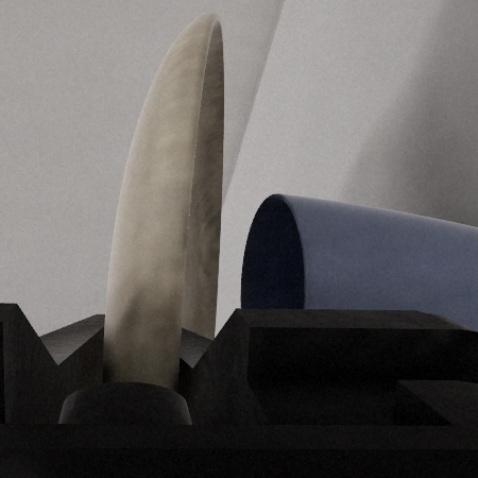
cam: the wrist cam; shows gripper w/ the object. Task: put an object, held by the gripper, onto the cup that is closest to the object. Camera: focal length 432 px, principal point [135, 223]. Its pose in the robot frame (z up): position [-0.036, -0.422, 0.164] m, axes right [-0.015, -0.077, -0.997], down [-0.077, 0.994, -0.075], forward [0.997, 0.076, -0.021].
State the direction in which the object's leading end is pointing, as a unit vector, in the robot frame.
[-0.24, -0.04, -0.97]
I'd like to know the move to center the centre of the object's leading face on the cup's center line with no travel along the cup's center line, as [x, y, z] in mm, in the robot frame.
[9.2, -1.2, 0.0]
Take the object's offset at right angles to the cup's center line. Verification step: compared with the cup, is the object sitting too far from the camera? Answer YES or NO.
NO
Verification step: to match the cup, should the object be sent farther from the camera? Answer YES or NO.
YES
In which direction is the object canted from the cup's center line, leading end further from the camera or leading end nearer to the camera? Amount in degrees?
Nearer, 14 degrees
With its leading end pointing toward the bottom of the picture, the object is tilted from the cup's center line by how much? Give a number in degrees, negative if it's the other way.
1
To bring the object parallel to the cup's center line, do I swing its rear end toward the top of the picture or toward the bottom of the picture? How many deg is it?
Down, 1 degree
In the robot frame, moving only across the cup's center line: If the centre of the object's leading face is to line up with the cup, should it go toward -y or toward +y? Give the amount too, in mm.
-y, 1 mm
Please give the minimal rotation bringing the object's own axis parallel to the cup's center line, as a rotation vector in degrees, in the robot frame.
[2, -14, 0]
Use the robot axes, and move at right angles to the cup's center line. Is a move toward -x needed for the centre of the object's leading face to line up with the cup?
No
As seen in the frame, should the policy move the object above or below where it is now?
Above
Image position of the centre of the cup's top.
[266, 288]
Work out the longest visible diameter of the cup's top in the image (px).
197 px
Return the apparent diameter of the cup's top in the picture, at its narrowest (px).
66 px
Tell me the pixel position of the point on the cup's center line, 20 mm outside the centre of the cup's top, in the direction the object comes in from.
[218, 284]
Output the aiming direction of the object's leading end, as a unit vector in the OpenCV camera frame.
[0.97, 0.05, -0.22]
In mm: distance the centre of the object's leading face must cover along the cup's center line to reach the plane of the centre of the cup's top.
25 mm
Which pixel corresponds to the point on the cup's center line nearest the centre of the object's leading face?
[206, 283]
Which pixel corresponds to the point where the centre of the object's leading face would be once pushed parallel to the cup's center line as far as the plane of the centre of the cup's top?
[273, 296]
